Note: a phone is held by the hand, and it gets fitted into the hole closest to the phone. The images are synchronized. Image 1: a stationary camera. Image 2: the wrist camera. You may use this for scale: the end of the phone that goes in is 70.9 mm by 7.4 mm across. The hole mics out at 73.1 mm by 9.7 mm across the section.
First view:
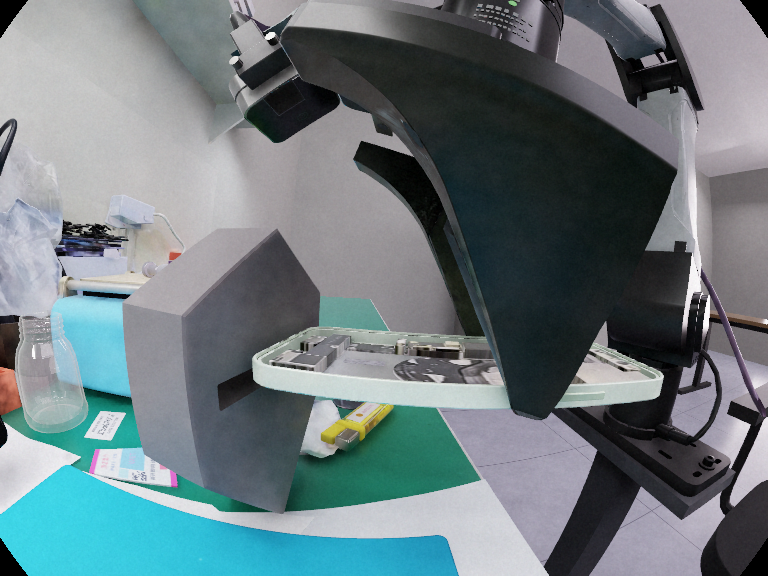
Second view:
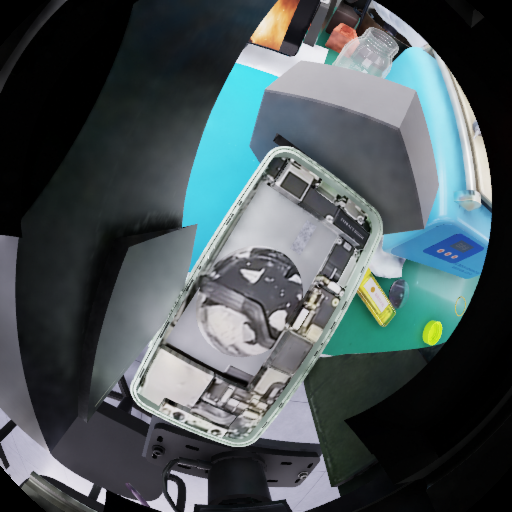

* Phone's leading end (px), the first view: (284, 347)
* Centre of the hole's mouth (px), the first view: (273, 368)
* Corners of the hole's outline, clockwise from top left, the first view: (217, 385), (309, 340), (308, 357), (219, 411)
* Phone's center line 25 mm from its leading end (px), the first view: (342, 354)
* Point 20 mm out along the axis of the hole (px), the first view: (316, 377)
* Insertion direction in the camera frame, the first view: [-0.98, -0.08, 0.19]
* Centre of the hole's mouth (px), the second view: (328, 178)
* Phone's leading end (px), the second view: (336, 181)
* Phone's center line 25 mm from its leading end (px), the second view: (315, 221)
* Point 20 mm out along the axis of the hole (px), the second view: (310, 205)
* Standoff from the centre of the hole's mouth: 3.9 mm
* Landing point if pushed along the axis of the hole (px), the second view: (340, 176)
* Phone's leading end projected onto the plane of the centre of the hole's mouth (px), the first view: (276, 346)
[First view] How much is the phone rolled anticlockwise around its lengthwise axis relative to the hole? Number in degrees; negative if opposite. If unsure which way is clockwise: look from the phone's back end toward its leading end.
0
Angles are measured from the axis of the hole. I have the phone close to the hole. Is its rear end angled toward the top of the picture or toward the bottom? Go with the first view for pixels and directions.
Top
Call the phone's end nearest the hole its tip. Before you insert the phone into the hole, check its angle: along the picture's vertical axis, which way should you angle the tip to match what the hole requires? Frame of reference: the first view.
Up
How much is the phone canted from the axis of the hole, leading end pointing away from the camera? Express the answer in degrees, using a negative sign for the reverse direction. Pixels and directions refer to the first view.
-4
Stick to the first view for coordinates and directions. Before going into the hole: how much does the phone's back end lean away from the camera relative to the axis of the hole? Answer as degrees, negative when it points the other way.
4
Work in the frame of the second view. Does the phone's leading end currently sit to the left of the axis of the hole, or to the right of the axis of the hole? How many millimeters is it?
Right, 4.5 mm
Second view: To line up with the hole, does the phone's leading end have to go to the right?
No
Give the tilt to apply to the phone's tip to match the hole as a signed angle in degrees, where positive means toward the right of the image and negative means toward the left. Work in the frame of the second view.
+4°
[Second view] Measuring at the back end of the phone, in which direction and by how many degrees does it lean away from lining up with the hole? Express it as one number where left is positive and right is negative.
-4°
